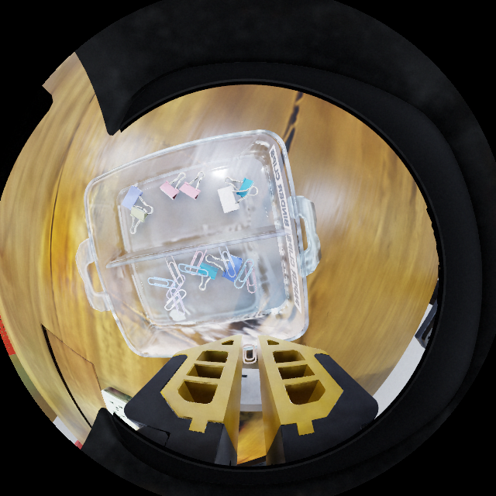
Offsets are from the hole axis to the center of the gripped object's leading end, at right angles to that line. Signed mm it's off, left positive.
-3 mm
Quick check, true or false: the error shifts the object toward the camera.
True
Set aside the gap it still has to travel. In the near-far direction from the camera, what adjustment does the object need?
Move it farther from the camera.
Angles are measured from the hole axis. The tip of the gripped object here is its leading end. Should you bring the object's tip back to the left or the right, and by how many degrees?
The left, 6.0°
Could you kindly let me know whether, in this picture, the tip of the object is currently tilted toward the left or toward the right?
The tip is tilted toward the right.
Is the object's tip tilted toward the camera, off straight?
No.
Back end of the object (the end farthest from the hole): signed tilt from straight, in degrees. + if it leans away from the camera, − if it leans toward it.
-5.3°
